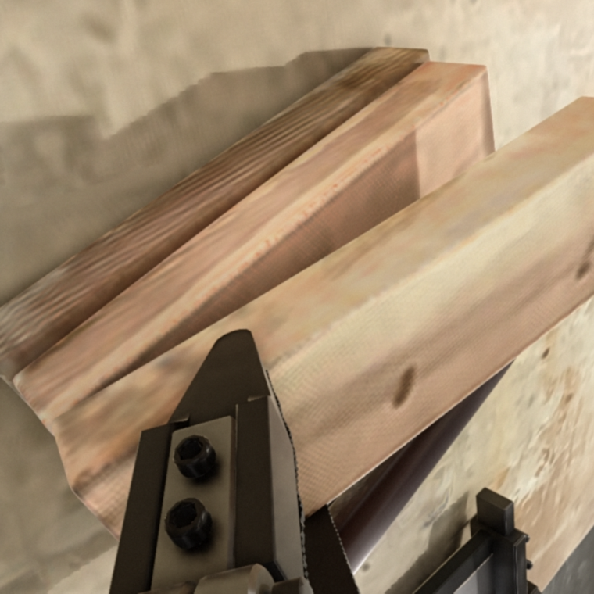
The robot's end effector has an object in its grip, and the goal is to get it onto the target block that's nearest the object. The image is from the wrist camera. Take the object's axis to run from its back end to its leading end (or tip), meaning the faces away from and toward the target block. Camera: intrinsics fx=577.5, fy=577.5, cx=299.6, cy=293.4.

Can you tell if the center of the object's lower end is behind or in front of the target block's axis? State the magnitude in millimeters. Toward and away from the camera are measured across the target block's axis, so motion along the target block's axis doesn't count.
behind, 2.2 mm
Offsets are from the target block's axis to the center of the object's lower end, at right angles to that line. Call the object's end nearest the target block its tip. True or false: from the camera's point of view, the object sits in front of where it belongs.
False
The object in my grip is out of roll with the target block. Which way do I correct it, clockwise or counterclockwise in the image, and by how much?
Counterclockwise, by 3.6°.
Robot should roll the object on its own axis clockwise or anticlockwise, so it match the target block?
anticlockwise
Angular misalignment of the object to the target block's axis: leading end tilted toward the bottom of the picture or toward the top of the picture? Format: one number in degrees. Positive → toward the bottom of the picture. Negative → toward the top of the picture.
-4.7
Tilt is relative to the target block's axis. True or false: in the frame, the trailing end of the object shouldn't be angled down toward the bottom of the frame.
True
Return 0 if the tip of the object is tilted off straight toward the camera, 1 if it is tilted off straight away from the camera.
1
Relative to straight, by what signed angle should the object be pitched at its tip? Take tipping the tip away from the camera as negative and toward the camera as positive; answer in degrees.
+9.2°
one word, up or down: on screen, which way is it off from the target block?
down
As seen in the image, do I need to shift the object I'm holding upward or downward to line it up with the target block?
upward
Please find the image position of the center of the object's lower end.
[380, 299]
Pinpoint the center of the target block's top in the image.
[335, 276]
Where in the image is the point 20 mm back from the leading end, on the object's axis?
[434, 331]
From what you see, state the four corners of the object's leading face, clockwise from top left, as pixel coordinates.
[47, 419], [581, 91], [584, 227], [147, 543]
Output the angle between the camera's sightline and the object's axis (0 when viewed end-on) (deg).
45.8 degrees
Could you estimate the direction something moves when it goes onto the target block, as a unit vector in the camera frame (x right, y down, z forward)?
[-0.66, -0.33, 0.68]
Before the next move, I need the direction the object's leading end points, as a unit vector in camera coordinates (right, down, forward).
[-0.51, -0.36, 0.78]
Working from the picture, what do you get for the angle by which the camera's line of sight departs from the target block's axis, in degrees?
49.8 degrees
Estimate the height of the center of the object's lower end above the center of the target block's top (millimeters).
15.3 mm
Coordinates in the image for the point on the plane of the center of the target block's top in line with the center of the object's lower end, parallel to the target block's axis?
[339, 281]
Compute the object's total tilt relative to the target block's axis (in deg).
10.3 degrees
